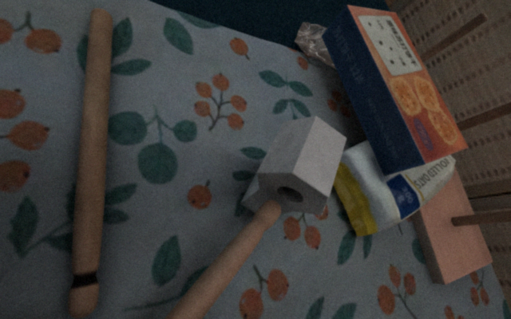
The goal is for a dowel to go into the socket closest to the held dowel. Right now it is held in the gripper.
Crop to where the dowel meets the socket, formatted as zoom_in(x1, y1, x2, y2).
zoom_in(210, 160, 340, 290)
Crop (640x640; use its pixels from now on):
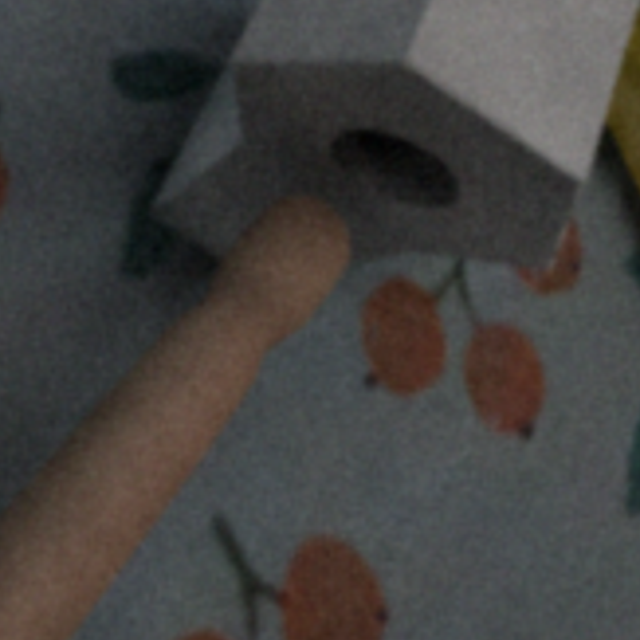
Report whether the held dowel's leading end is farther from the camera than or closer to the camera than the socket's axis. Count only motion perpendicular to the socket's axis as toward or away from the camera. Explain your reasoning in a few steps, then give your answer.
Leading end at [329, 208], socket at [393, 169]
Gap along the axis ≈ 3.9 mm
Pushed straight in, it lands at [339, 185]
Its miss has a component of 37.2 px farther from the camera
Scale that way ≈ 2.99 px/mm
Offset = 37.2 / 2.99 = 12.4 mm
Final answer: Farther
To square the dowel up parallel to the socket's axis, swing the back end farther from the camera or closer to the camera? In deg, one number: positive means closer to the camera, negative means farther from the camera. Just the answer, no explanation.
2
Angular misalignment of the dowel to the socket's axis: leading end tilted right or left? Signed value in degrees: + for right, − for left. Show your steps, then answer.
Leading end at [329, 208]
50 mm back along its center line: [102, 490]
If it were straight, that would be at [183, 546]
The difference has a component of 98.3 px left
At about 7.88 px/mm, that's 98.3 / 7.88 = 12.5 mm
Its back end leans asin(12.5 / 50) = 14° that way, so its leading end points right
Final answer: 14
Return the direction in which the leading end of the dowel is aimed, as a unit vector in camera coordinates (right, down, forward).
[0.63, -0.65, 0.42]
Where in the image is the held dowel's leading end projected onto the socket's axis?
[384, 192]
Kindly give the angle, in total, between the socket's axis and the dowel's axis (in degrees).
15
